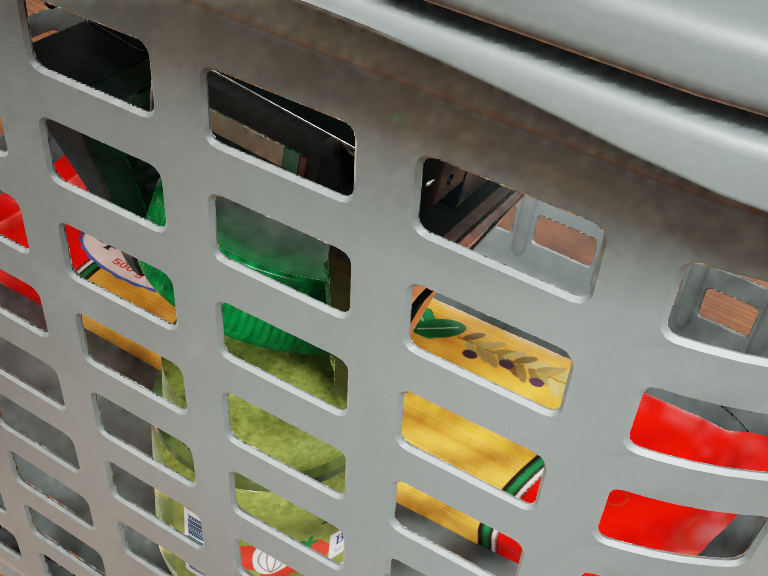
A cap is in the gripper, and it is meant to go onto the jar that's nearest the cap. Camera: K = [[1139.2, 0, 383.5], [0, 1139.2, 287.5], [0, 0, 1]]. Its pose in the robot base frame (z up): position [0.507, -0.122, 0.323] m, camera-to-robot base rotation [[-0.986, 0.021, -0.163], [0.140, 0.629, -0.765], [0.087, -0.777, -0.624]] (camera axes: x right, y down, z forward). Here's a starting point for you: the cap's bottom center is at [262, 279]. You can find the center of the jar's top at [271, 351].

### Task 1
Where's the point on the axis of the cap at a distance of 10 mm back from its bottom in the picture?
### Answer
[273, 247]

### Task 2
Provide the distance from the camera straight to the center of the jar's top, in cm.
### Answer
31.7 cm

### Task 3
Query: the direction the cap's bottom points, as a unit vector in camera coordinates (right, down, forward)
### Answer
[-0.34, 0.83, 0.44]

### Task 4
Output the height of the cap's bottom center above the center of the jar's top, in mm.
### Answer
23

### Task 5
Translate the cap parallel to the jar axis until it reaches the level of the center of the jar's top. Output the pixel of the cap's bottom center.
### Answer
[260, 345]

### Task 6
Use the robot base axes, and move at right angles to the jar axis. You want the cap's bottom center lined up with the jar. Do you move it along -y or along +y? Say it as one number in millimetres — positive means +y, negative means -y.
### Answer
3

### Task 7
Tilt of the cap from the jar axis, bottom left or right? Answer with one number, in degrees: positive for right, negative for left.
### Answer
-16

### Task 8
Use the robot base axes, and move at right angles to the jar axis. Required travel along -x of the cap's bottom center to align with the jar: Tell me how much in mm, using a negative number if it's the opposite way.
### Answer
3

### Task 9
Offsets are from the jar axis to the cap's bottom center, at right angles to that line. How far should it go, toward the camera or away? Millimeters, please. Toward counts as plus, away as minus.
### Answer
+3 mm

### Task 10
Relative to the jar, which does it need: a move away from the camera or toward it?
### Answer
toward

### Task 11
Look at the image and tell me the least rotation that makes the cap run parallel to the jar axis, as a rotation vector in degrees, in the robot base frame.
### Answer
[-8, 16, 0]

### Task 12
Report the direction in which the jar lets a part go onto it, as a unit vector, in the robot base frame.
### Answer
[0.00, 0.00, -1.00]

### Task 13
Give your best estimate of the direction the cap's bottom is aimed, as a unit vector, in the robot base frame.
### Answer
[0.28, 0.14, -0.95]

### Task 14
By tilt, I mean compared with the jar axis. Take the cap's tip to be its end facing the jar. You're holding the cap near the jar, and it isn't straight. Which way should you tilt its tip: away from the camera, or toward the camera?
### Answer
away
